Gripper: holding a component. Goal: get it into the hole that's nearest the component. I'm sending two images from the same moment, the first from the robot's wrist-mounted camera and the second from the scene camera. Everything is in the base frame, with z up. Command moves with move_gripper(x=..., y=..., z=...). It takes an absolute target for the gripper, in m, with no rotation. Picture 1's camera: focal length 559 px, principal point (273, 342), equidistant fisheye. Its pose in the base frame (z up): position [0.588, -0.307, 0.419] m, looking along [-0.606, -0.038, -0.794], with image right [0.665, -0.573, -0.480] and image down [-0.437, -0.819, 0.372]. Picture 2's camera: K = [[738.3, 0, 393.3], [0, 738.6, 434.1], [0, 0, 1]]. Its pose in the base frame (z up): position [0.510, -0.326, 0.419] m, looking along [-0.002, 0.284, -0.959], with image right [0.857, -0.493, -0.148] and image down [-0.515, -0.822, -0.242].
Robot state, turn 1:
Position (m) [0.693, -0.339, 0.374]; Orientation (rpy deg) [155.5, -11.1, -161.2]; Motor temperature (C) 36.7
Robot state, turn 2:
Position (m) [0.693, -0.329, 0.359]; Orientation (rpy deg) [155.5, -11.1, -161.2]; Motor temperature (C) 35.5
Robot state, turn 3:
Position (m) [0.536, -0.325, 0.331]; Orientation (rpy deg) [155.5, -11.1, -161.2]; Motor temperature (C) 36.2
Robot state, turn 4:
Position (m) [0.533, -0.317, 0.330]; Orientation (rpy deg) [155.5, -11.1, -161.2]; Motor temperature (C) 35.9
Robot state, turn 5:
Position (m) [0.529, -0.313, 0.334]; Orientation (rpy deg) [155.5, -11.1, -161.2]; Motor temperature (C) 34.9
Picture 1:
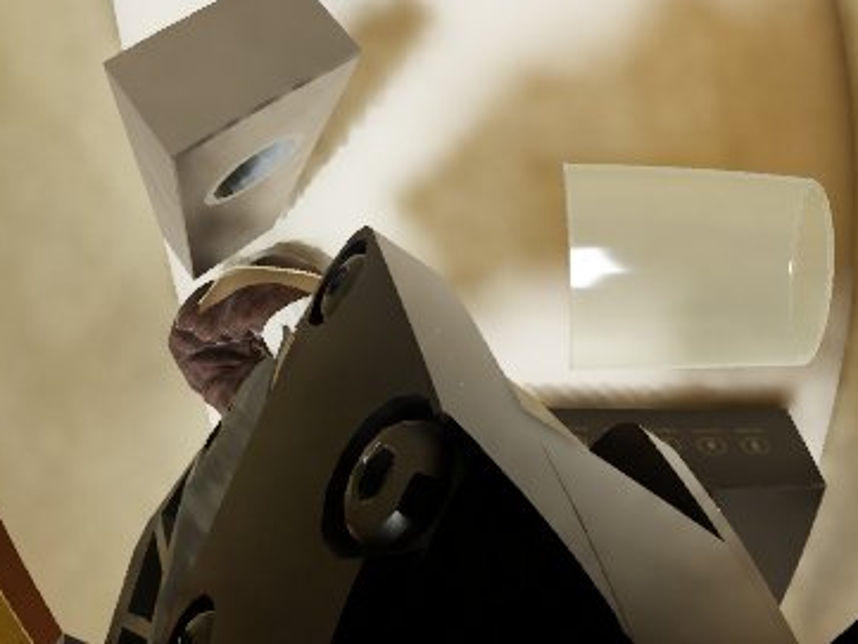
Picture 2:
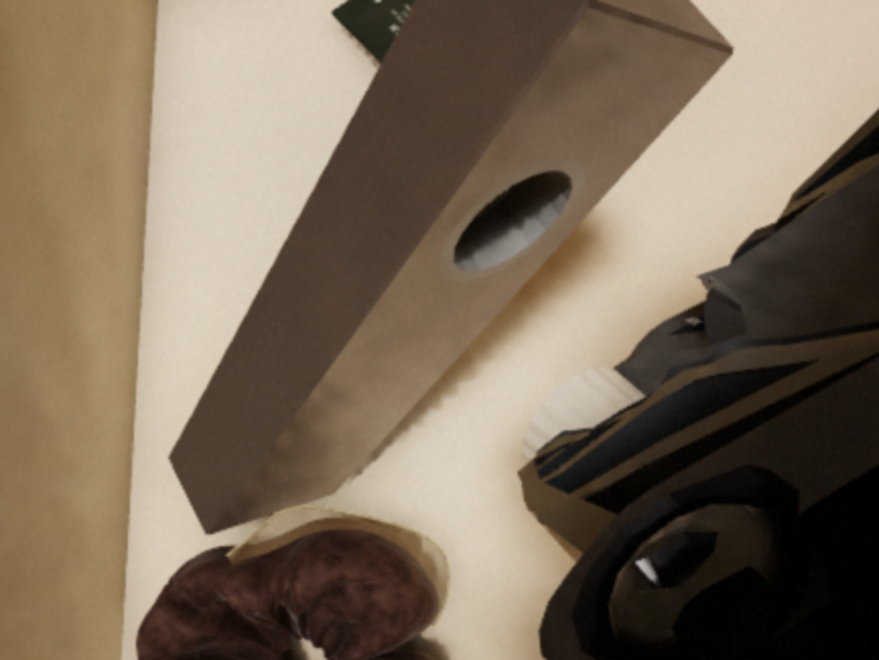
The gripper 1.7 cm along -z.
move_gripper(x=0.529, y=-0.313, z=0.317)
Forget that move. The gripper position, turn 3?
[0.536, -0.325, 0.331]
